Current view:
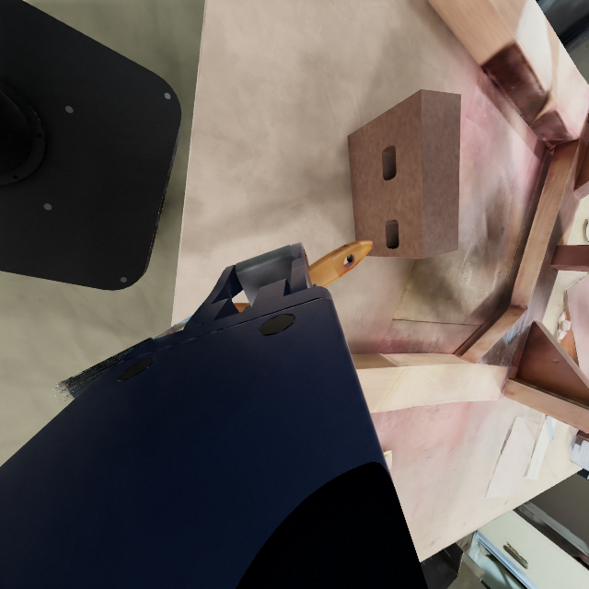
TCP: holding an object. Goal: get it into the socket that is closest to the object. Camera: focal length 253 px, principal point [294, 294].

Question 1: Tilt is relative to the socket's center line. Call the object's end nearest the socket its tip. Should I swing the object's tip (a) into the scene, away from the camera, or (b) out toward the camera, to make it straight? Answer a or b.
b
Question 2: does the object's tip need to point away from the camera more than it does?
no
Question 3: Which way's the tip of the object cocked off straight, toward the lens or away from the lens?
Away
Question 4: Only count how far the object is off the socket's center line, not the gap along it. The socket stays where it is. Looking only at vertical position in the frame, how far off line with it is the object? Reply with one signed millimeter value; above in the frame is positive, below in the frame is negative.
-3.1 mm
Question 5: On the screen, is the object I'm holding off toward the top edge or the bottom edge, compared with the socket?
bottom
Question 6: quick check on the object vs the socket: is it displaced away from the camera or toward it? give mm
toward the camera, 2.5 mm
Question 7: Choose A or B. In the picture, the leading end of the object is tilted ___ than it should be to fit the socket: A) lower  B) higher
B
